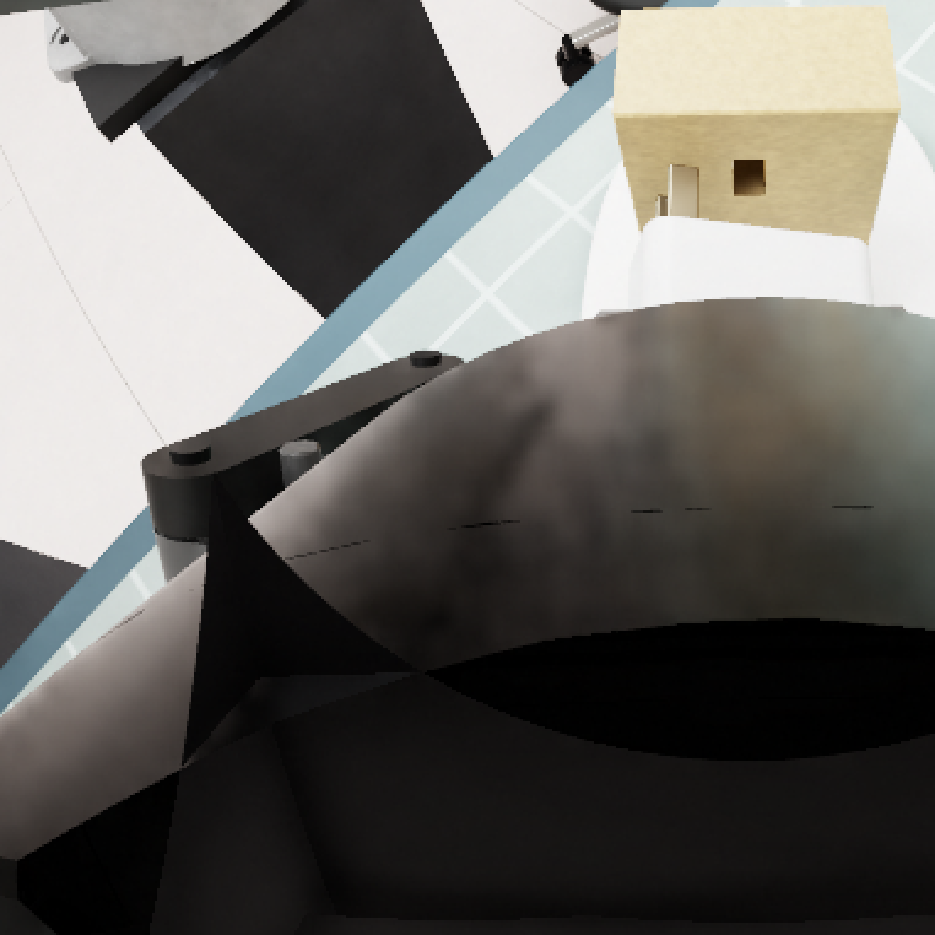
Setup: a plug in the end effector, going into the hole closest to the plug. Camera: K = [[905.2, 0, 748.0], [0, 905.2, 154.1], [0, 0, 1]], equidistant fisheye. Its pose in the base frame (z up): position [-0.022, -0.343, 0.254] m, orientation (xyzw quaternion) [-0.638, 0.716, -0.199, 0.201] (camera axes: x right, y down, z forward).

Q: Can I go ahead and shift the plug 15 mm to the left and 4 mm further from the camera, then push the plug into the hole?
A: No. That move goes the wrong way. Twist the plug 16.0 degrees anticlockwise, as seen from its rear end. Shift the plug 15 mm to the right and 4 mm further from the camera. Then guide it straight in.
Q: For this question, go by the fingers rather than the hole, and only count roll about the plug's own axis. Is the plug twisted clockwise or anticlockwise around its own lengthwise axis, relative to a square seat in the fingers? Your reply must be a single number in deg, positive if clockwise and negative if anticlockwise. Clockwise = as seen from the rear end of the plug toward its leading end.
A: 16.2
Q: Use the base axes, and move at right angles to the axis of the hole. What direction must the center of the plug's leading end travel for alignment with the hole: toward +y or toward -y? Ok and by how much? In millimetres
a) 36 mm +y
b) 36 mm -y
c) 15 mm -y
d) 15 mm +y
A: c
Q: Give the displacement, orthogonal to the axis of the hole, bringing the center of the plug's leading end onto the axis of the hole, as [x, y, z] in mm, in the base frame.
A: [-1.3, -14.9, -5.4]
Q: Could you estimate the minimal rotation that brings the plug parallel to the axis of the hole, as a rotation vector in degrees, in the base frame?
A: [0, 0, 0]
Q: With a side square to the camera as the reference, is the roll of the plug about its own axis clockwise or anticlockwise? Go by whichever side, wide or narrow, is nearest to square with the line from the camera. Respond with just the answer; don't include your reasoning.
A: Clockwise
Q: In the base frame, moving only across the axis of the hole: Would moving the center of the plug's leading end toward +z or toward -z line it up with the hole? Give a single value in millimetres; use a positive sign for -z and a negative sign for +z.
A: 5
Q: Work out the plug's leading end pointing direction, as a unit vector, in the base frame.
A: [1.00, -0.09, -0.01]
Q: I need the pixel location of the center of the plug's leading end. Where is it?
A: [677, 182]
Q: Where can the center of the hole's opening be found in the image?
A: [749, 178]
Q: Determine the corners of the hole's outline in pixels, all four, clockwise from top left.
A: [732, 159], [765, 159], [765, 195], [733, 195]
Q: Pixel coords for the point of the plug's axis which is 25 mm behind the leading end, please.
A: [674, 290]
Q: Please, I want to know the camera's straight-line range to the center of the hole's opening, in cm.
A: 19.6 cm
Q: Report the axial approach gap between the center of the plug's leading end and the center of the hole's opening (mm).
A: 4 mm
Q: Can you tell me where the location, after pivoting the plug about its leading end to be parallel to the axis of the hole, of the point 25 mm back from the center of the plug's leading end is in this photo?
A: [674, 291]
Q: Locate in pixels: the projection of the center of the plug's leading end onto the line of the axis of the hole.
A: [749, 193]
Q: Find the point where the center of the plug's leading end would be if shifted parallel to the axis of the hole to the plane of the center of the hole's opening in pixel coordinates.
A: [677, 167]
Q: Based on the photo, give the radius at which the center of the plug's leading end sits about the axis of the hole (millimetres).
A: 16 mm
